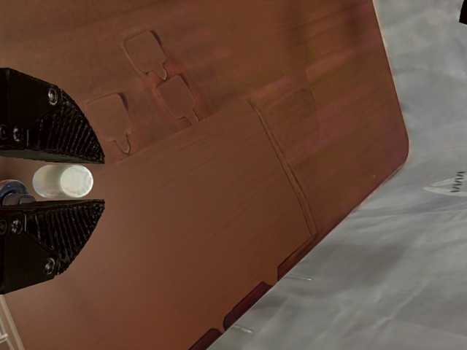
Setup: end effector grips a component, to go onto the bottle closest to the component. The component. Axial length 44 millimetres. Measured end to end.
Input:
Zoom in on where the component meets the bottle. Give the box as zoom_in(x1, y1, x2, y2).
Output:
zoom_in(0, 110, 120, 230)
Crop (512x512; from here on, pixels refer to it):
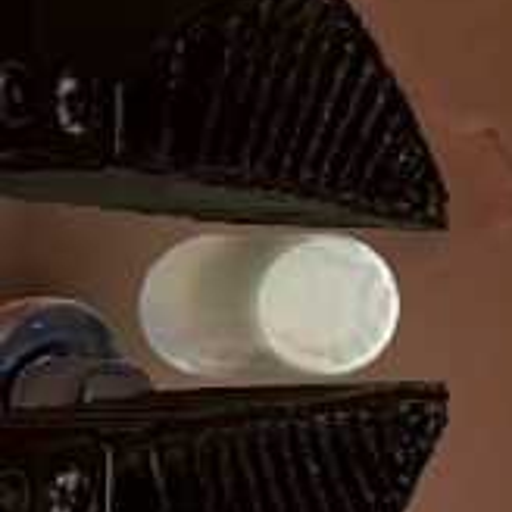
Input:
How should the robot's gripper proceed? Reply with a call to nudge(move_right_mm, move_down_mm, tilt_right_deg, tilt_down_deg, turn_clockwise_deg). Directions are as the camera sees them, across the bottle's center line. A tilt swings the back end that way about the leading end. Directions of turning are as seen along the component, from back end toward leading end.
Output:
nudge(0.0, 14.1, 0, -1, 0)
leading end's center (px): (215, 305)
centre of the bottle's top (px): (112, 404)
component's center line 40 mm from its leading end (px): (317, 305)
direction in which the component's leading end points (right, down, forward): [-0.63, 0.01, 0.78]
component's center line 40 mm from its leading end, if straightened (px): (319, 302)
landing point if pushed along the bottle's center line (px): (113, 308)
